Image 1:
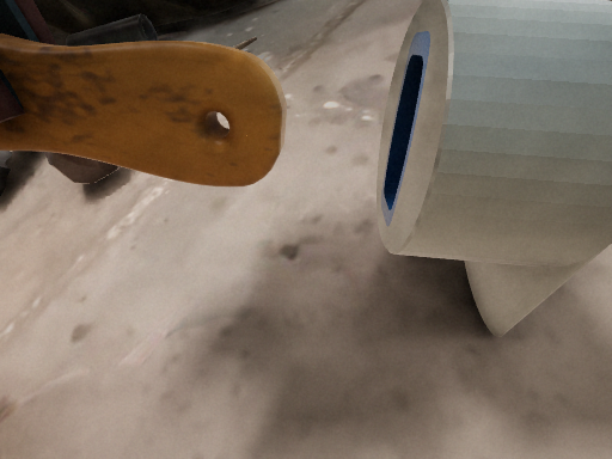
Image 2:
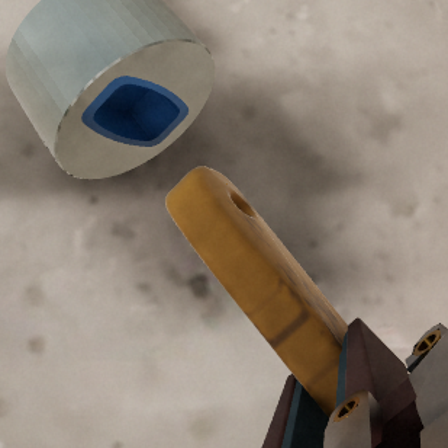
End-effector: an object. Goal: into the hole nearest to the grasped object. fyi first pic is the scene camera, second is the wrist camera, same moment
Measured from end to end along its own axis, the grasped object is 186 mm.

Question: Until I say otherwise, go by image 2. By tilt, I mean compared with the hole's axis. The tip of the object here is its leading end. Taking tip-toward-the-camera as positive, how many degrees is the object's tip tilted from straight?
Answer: -3 degrees

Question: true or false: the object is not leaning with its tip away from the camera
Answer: false

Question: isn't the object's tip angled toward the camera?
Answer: no
